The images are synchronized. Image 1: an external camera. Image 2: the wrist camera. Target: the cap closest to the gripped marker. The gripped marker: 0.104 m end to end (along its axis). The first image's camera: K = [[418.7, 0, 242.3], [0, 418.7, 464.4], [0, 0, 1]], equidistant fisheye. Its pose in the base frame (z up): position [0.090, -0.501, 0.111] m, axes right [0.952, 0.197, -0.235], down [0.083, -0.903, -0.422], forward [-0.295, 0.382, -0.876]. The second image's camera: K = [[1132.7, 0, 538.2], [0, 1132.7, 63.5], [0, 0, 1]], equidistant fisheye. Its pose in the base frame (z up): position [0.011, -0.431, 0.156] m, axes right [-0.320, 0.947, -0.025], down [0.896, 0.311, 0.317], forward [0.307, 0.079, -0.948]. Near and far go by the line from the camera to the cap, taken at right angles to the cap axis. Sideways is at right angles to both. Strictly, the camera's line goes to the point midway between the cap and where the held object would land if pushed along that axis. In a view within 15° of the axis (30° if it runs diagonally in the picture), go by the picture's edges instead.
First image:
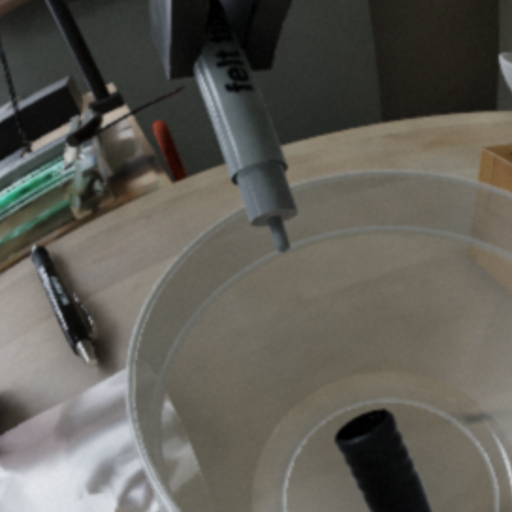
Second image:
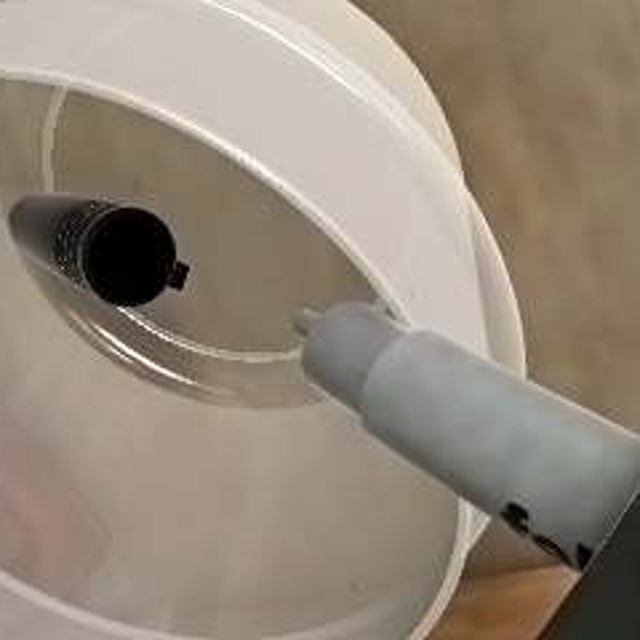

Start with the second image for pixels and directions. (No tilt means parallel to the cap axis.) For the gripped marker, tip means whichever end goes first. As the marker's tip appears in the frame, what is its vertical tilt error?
Tip tilted up
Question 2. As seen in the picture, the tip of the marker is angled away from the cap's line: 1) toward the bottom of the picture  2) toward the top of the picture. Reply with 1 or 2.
2
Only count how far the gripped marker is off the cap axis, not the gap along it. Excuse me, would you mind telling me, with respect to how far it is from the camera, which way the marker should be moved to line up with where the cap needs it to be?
Nearer the camera
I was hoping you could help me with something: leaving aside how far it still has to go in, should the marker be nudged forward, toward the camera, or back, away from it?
forward
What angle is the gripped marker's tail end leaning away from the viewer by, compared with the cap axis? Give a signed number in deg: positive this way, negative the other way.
12.1
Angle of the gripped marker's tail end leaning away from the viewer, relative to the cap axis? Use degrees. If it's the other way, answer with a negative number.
12.1
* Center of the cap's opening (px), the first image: (362, 424)
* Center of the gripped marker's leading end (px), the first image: (284, 252)
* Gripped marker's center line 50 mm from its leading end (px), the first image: (216, 55)
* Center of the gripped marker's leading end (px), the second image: (297, 319)
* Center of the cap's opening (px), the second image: (131, 258)
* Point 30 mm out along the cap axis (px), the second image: (231, 294)
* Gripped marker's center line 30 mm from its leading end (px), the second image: (517, 452)
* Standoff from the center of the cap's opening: 35.1 mm
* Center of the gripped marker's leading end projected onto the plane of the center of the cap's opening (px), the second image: (166, 272)
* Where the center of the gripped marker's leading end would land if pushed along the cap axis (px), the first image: (371, 412)
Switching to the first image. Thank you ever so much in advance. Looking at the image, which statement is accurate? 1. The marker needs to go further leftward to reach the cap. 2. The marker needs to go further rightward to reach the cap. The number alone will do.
1
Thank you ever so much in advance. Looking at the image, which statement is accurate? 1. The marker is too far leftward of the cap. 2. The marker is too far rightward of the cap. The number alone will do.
2
